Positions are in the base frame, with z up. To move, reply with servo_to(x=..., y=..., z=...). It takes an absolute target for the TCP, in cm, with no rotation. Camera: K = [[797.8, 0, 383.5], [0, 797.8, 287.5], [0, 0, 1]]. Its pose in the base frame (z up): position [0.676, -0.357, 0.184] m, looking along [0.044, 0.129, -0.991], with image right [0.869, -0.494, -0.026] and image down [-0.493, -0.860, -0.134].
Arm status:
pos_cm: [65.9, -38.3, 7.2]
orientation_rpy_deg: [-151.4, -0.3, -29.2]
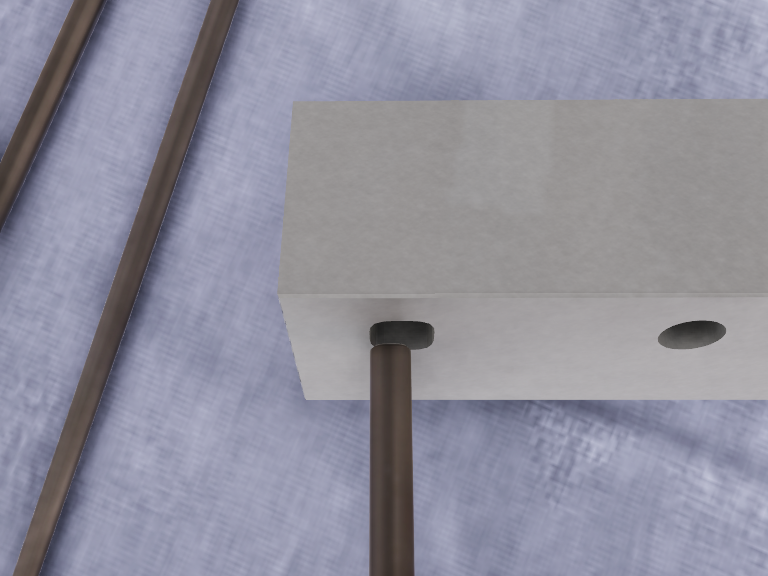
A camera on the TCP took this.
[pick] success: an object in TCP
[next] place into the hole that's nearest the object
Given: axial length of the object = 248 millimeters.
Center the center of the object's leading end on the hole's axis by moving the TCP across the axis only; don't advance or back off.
servo_to(x=66.1, y=-38.3, z=7.4)

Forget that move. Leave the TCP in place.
servo_to(x=65.9, y=-38.3, z=7.2)
